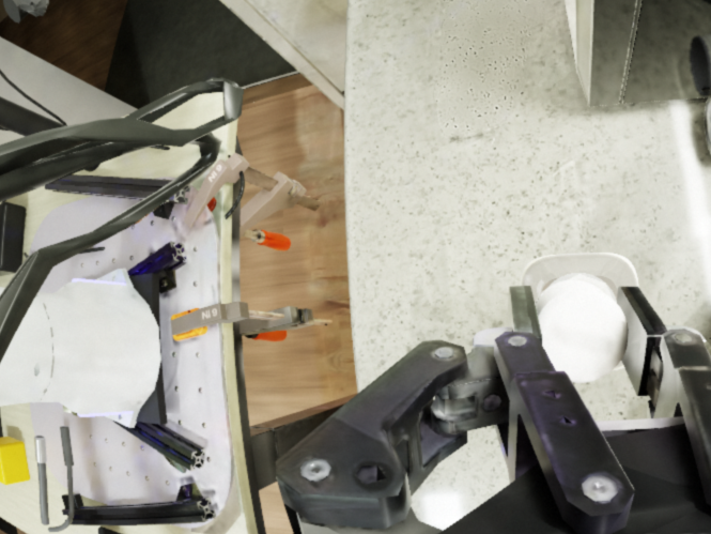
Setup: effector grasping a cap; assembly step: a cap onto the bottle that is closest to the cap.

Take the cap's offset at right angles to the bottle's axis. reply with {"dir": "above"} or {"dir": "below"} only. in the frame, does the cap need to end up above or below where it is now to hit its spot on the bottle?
{"dir": "above"}
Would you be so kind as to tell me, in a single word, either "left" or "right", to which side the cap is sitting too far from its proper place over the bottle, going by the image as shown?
left
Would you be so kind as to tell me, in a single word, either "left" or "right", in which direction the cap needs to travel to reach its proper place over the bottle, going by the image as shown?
right
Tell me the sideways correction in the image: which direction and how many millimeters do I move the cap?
Right, 3.3 mm
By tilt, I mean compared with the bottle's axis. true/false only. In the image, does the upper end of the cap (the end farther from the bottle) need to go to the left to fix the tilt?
true
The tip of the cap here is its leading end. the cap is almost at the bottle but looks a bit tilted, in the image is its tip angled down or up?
its tip is angled up.
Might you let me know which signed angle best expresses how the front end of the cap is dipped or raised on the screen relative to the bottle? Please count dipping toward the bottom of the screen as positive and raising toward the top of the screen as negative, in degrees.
-10.3°
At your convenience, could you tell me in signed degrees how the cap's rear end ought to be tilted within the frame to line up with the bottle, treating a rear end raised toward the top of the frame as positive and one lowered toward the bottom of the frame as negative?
+10.3°
